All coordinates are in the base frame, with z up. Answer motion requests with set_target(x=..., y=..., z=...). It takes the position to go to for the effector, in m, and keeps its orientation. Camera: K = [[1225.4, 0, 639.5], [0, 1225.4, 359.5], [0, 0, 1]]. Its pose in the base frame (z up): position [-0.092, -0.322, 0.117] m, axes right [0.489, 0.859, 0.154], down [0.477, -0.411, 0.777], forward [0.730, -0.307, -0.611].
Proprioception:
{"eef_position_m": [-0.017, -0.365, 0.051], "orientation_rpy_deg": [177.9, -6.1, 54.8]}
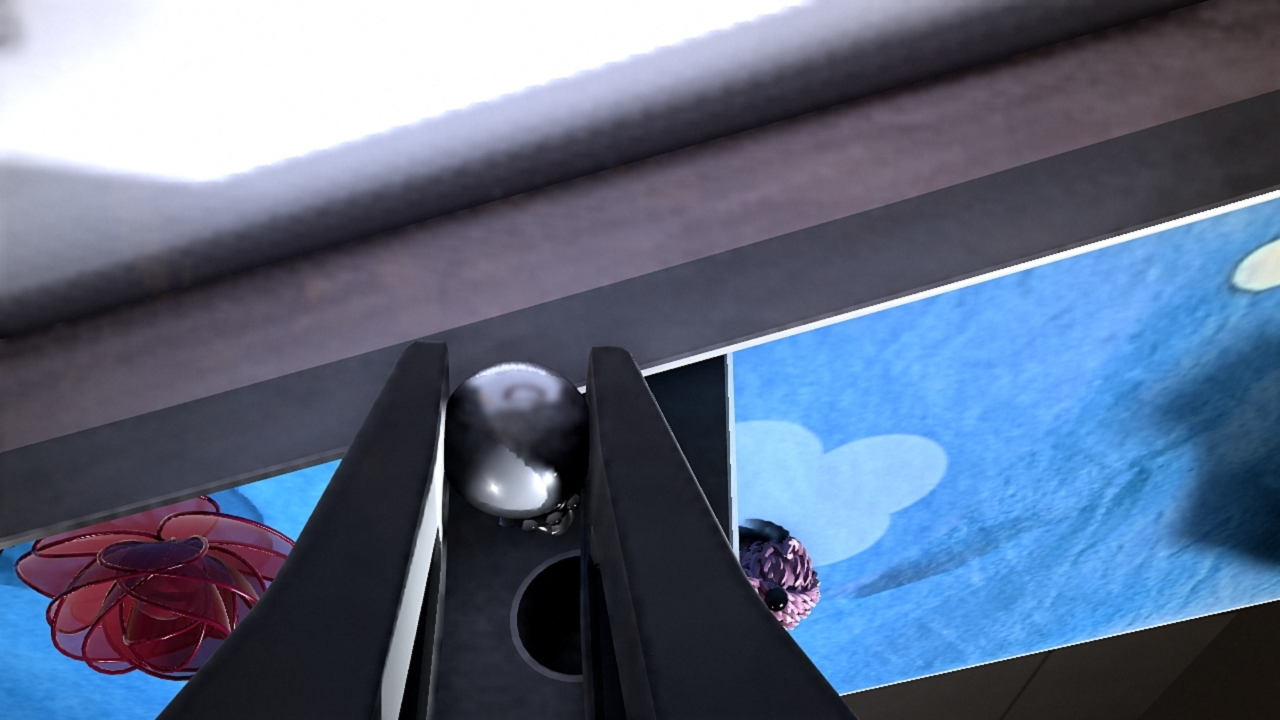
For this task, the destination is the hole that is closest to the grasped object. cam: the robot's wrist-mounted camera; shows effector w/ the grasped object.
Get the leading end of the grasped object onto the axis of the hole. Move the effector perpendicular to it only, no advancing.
set_target(x=-0.017, y=-0.366, z=0.048)
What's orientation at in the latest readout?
[177.9, -6.1, 54.8]
